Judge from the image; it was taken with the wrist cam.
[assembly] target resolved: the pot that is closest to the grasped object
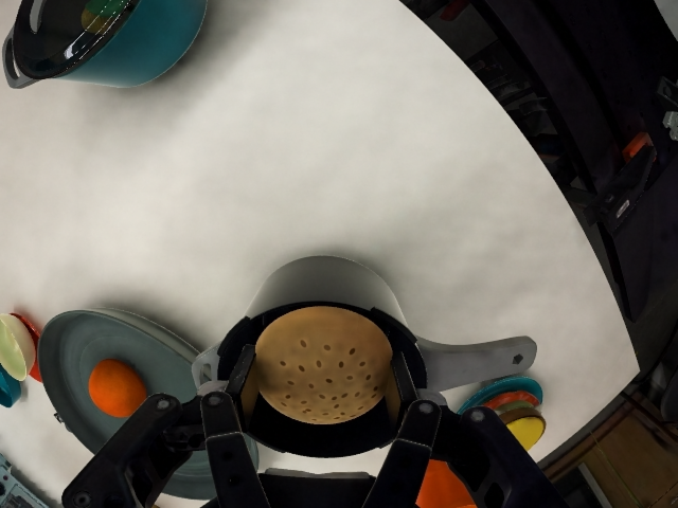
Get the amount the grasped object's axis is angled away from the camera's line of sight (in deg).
41.9

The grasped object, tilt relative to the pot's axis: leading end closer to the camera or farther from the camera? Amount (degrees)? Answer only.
4.8° closer

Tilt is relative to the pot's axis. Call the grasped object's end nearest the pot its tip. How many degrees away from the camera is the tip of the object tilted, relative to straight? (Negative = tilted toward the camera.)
-4.8°

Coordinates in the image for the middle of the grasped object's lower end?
(322, 364)

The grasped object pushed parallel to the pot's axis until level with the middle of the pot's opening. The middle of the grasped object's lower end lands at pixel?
(323, 359)

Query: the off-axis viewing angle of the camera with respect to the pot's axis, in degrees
42.5

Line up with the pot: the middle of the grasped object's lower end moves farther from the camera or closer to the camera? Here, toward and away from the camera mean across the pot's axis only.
Farther

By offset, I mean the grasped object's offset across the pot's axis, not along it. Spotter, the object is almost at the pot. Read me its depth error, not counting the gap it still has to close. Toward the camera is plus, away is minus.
+25 mm

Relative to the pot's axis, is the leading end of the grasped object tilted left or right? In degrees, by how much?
0.9° right

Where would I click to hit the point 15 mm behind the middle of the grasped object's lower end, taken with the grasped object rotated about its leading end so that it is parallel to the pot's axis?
(321, 384)

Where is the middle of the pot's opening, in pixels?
(321, 395)

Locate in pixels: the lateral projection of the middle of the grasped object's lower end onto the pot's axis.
(320, 400)

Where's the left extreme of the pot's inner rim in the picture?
(220, 384)

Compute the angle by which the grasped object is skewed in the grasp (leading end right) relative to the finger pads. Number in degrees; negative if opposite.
1.8

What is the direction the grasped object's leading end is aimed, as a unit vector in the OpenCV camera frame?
[0.02, -0.38, 0.92]
